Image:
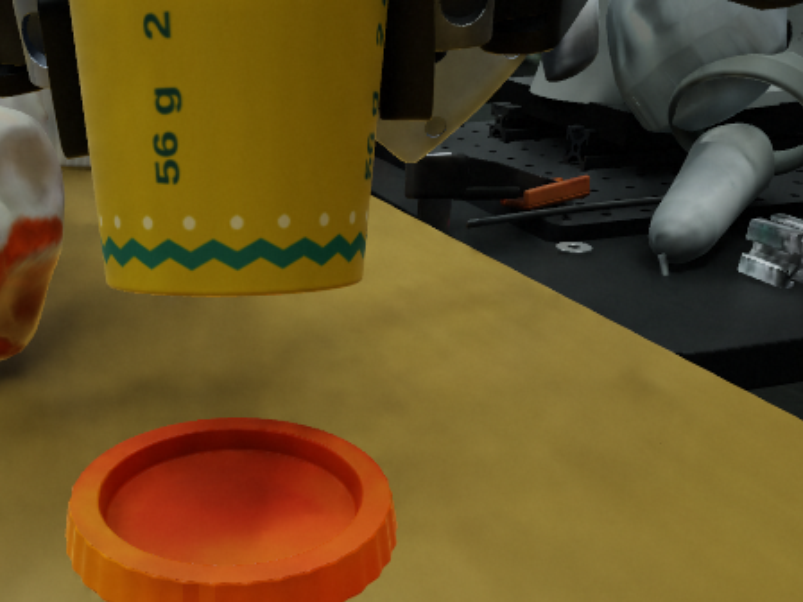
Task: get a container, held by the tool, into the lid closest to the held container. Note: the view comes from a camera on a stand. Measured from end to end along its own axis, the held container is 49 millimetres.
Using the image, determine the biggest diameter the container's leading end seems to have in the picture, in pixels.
257
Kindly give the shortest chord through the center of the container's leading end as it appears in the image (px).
28
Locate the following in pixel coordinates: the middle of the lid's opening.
(230, 487)
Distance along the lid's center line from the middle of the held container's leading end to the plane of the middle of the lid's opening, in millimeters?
32.0 mm
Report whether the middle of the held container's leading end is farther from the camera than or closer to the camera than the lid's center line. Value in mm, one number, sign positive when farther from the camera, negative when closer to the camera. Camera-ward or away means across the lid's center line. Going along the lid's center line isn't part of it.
0.7
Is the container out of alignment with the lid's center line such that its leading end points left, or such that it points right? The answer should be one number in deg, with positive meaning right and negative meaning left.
0
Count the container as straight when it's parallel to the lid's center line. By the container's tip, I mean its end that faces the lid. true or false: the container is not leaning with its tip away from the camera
true
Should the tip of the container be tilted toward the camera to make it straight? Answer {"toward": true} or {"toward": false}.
{"toward": false}
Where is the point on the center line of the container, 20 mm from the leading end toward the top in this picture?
(231, 127)
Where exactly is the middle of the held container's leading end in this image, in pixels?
(234, 281)
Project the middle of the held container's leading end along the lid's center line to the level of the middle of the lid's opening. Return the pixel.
(240, 485)
